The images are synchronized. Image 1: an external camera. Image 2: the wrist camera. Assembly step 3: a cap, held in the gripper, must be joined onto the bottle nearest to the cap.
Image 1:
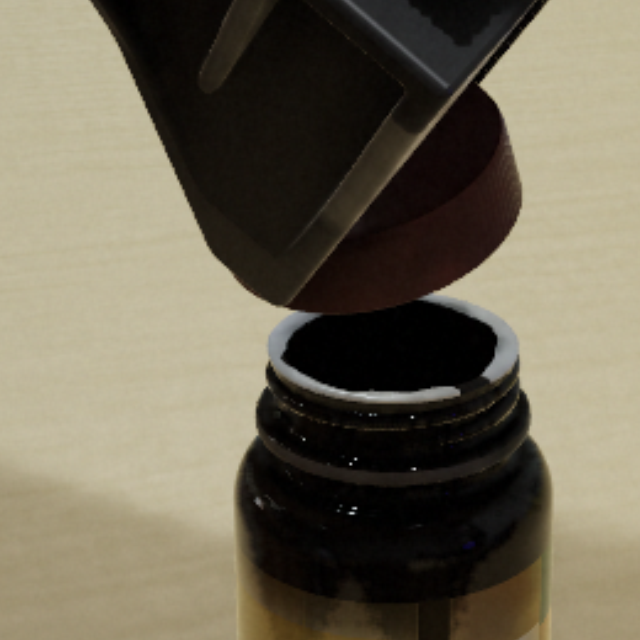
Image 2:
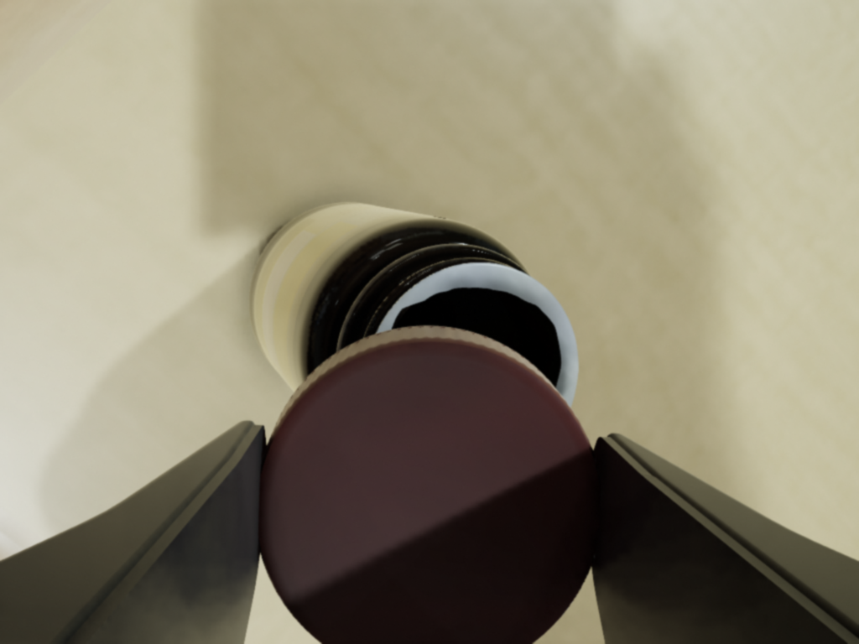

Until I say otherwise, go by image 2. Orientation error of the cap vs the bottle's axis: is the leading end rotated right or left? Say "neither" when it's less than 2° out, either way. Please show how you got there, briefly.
Leading end at (426, 486)
10 mm back along its center line: (429, 509)
If it were straight, that would be at (453, 514)
The difference has a component of 23.2 px left
At about 8.23 px/mm, that's 23.2 / 8.23 = 2.8 mm
Its tail end leans asin(2.8 / 10) = 16° that way, so its leading end points right
Answer: right
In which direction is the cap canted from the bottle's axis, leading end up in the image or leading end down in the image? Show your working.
Leading end at (426, 486)
10 mm back along its center line: (429, 509)
If it were straight, that would be at (453, 514)
The difference has a component of 6.6 px up in the image
At about 8.23 px/mm, that's 6.6 / 8.23 = 0.8 mm
Its tail end leans asin(0.8 / 10) = 5° that way, so its leading end points down in the image
Answer: down
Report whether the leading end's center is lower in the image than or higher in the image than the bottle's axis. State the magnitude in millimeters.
lower, 6.7 mm
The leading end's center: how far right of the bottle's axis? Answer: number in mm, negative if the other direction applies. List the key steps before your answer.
Leading end at (426, 486), bottle at (476, 376)
Gap along the axis ≈ 27.3 mm
Pushed straight on, it lands at (369, 428)
Its miss has a component of 107.7 px left
Scale that way ≈ 6.14 px/mm
Offset = 107.7 / 6.14 = 17.5 mm
Answer: -17.5
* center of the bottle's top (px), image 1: (393, 342)
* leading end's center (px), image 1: (373, 218)
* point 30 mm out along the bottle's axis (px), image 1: (392, 147)
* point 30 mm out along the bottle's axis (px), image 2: (563, 427)
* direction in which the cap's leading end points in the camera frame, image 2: [-0.04, -0.09, 0.99]
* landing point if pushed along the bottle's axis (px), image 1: (374, 401)
